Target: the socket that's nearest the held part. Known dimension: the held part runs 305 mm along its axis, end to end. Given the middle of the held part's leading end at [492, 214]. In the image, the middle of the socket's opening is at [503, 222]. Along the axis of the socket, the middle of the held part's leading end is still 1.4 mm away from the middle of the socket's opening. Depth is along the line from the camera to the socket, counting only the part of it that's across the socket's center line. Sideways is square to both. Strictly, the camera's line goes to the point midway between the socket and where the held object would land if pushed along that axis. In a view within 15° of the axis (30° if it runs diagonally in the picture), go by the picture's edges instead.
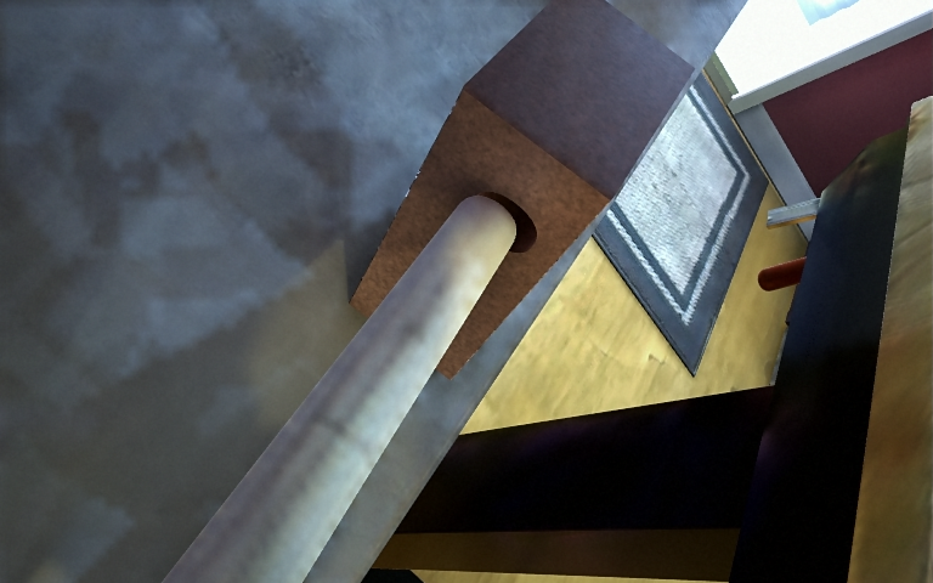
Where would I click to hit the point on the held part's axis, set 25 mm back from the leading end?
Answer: [434, 298]
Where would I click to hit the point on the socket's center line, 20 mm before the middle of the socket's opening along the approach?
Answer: [447, 295]
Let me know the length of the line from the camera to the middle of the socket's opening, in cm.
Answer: 13.3 cm
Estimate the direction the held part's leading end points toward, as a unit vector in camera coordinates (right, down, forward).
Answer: [0.37, -0.57, 0.73]
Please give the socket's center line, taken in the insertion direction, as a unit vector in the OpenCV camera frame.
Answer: [0.47, -0.62, 0.63]
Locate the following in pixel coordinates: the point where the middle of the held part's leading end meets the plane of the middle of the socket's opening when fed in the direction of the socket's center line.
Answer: [496, 209]
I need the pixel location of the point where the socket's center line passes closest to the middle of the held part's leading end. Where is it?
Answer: [499, 227]
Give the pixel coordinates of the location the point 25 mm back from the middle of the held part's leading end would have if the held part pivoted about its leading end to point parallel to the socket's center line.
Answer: [418, 307]
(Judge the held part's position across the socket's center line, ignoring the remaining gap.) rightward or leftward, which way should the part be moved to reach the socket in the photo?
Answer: rightward
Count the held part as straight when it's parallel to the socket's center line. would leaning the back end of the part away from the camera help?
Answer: yes
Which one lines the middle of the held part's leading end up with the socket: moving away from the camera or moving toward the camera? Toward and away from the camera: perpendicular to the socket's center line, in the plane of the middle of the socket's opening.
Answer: Away
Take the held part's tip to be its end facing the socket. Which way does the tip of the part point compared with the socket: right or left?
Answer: Left
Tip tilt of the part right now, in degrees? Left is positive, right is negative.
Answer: +2.5°
